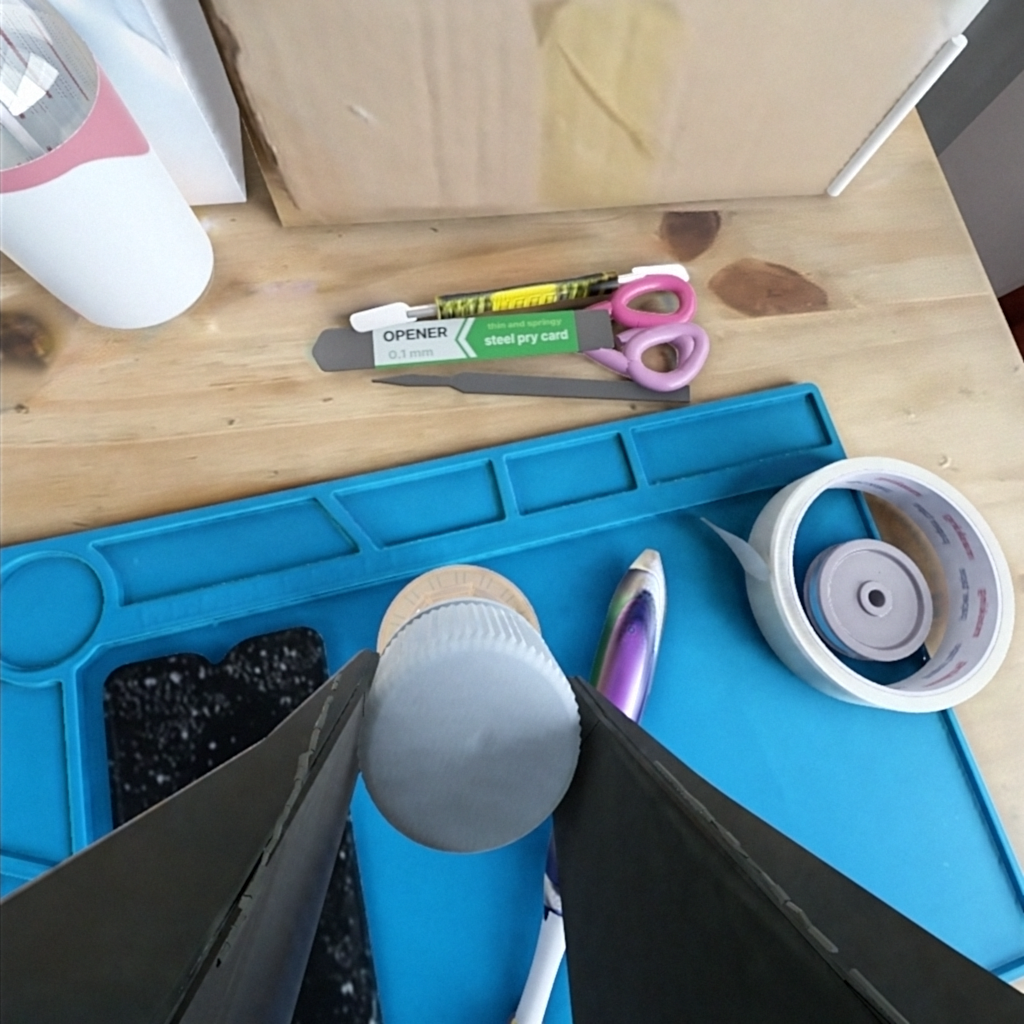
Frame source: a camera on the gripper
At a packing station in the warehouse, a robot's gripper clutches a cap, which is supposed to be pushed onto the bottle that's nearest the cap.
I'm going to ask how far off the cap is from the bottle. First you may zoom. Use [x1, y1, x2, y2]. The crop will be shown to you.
[250, 500, 650, 900]
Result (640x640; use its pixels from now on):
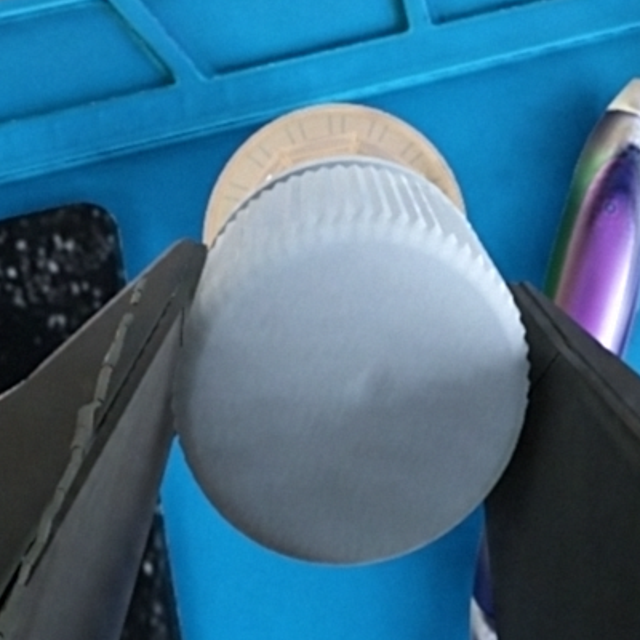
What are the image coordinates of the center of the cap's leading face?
(344, 294)
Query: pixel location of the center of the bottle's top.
(337, 238)
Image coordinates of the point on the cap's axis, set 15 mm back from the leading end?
(351, 354)
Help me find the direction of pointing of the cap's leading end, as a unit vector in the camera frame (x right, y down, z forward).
[-0.13, -0.05, 0.99]
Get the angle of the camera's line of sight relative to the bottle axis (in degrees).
0.9
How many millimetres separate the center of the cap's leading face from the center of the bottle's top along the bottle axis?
Can't tell exactly from nearly end-on: probably 0 to 10 mm. A side view would help.
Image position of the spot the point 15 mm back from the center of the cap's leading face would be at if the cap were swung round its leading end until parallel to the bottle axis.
(345, 307)
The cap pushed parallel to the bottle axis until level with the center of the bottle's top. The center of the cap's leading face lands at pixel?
(343, 289)
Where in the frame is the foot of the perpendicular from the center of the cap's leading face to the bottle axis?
(337, 239)
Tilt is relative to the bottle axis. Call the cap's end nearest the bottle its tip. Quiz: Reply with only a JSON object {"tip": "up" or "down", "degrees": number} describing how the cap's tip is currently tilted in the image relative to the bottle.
{"tip": "up", "degrees": 16.5}
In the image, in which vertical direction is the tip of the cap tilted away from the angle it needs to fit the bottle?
Up
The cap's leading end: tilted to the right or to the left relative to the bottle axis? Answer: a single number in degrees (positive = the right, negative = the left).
-2.5
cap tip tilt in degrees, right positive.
-2.5
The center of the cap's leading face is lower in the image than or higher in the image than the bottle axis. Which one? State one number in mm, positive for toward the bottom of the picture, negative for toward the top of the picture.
+6
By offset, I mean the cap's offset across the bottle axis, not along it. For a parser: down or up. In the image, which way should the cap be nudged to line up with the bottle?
up
